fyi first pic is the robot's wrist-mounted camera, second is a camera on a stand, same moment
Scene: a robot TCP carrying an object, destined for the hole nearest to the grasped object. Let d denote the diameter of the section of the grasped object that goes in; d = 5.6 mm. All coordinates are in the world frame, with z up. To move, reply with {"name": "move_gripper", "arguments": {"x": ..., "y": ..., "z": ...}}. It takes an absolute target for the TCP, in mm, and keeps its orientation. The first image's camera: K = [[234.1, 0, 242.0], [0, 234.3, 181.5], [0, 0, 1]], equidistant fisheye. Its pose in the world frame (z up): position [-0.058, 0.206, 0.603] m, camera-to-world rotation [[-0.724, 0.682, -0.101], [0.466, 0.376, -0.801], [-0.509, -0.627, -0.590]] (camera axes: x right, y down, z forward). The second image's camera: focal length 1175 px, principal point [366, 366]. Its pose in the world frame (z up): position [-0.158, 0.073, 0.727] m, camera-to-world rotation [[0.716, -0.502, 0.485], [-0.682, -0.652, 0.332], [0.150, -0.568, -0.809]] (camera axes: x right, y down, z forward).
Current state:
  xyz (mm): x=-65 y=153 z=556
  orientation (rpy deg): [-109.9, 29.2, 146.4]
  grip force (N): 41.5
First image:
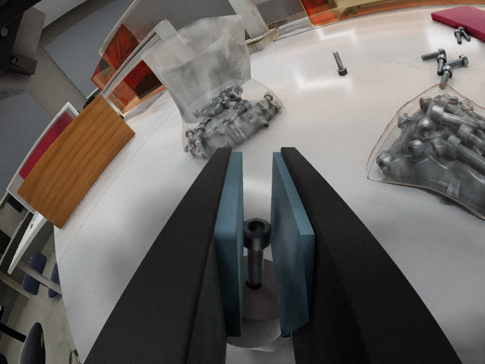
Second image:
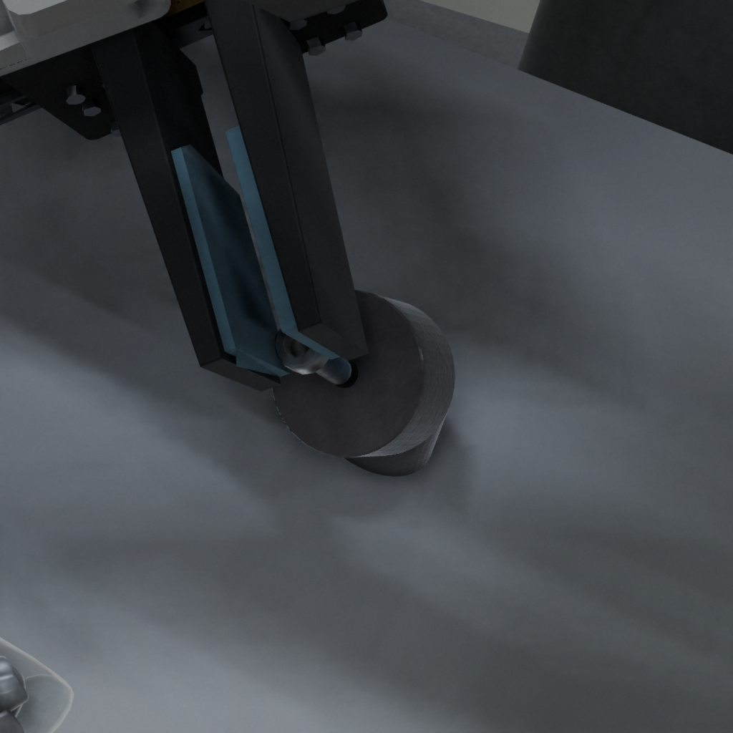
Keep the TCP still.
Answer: {"name": "move_gripper", "arguments": {"x": -65, "y": 153, "z": 556}}
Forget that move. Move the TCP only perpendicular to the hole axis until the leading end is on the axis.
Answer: {"name": "move_gripper", "arguments": {"x": -65, "y": 153, "z": 556}}
